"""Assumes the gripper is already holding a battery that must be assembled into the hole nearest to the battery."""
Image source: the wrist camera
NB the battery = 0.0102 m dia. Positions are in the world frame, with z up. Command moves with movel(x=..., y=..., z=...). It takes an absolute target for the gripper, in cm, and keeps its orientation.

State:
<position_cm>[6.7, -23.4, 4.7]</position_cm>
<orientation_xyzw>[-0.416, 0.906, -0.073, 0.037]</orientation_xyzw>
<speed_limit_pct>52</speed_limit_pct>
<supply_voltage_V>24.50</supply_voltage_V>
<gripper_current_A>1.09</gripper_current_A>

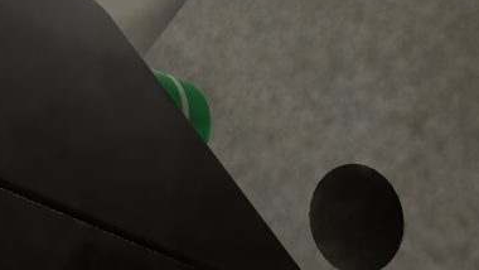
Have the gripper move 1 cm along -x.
movel(x=5.7, y=-23.4, z=4.7)
